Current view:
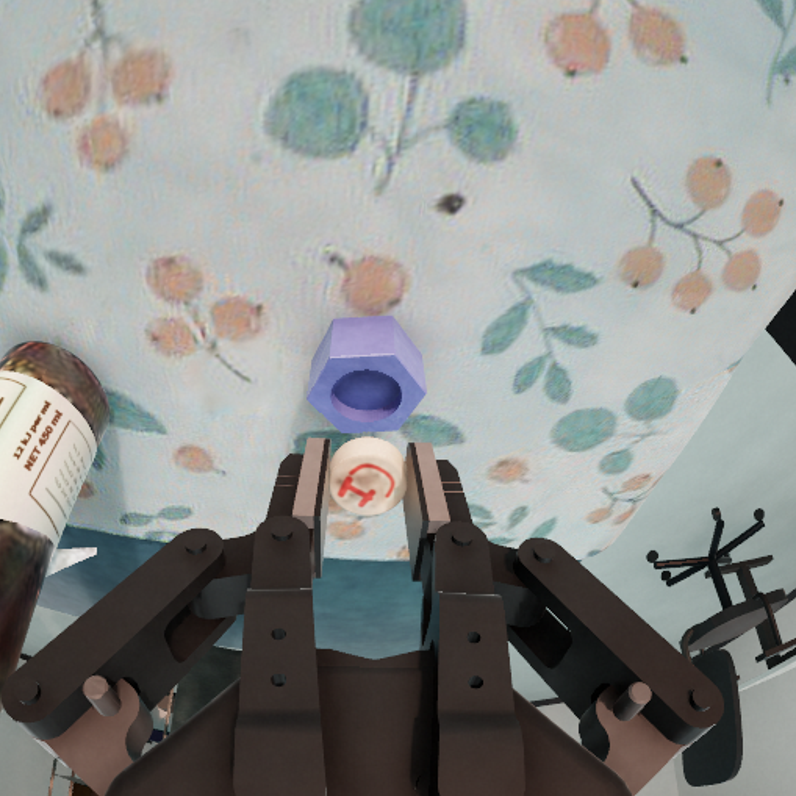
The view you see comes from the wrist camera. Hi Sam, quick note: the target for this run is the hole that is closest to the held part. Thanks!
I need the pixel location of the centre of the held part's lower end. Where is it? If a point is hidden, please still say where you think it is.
[367, 467]

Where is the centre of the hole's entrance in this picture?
[366, 397]

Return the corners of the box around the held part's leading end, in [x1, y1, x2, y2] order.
[330, 435, 405, 497]

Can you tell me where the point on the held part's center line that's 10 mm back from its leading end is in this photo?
[367, 487]

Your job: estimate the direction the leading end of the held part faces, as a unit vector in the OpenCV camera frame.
[0.01, -0.43, 0.90]

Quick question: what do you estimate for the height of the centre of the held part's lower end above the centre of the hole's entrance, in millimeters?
31.8 mm

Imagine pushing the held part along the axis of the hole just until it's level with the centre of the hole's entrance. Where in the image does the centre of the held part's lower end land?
[367, 397]

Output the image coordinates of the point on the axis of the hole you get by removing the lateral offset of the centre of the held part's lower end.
[365, 467]

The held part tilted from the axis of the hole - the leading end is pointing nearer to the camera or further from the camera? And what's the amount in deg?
Further, 17.6°

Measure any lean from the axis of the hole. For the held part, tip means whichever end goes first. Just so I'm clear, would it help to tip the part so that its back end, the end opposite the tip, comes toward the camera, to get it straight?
No
